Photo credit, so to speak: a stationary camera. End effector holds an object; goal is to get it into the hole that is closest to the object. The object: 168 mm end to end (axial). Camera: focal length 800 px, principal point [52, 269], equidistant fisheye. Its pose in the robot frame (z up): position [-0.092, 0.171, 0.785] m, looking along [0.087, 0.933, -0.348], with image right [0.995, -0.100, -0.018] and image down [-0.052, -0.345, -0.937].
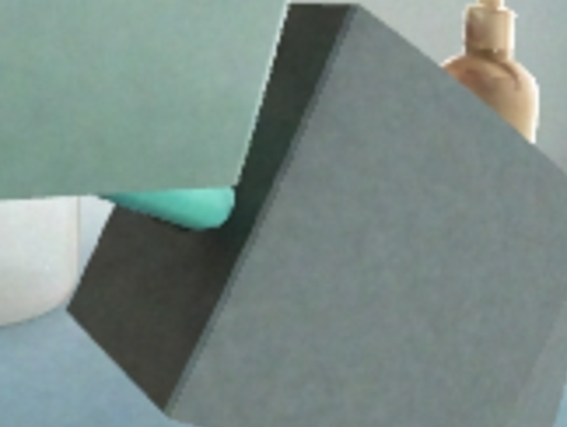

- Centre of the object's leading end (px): [209, 199]
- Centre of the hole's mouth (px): [179, 183]
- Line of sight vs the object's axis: 42 degrees
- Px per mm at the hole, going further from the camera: 4.8
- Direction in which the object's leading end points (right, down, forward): [0.76, 0.19, 0.62]
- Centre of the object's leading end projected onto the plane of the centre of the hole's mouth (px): [217, 202]

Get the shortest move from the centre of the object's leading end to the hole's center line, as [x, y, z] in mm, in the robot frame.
[-1.7, 8.0, -0.1]

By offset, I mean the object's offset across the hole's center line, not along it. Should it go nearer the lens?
No

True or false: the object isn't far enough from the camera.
True

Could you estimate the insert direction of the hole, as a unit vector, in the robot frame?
[0.87, 0.18, -0.45]

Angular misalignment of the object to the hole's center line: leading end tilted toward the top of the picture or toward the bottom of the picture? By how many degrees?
2 degrees up

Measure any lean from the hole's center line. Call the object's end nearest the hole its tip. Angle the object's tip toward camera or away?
toward
